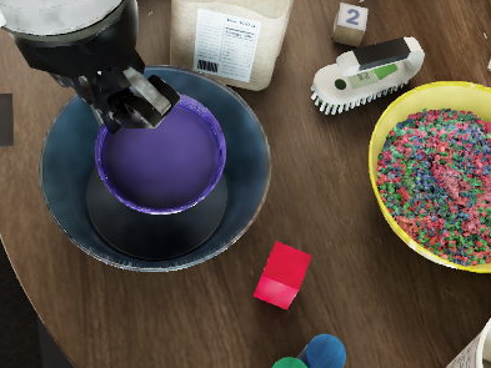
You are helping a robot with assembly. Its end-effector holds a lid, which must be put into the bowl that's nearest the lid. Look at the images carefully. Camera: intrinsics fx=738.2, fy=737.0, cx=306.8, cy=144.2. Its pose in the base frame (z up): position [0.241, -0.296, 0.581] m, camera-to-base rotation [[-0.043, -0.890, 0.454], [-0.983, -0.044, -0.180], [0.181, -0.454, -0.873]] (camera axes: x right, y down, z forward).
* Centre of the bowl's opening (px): (157, 161)
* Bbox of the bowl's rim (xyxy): [42, 69, 265, 266]
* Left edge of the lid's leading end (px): (99, 155)
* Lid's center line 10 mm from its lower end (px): (161, 152)
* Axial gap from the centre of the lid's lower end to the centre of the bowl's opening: 9.1 mm
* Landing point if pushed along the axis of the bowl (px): (161, 161)

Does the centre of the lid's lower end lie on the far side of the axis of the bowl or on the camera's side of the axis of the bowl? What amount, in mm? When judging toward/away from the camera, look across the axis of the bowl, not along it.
0.2 mm to the far side

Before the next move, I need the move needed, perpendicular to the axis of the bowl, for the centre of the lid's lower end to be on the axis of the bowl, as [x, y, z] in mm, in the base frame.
[-0.3, 2.6, 0.0]

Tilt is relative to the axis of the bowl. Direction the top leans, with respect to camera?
Toward the camera.

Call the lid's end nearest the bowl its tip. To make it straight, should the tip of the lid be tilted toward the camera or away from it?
The tip should be tilted 8.5° toward the camera.

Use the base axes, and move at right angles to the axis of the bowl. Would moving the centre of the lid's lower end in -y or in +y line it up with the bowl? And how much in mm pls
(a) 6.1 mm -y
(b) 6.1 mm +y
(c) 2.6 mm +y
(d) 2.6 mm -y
c

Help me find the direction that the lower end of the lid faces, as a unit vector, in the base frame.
[0.15, 0.01, -0.99]

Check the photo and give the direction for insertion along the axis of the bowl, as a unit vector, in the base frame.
[0.00, 0.00, -1.00]
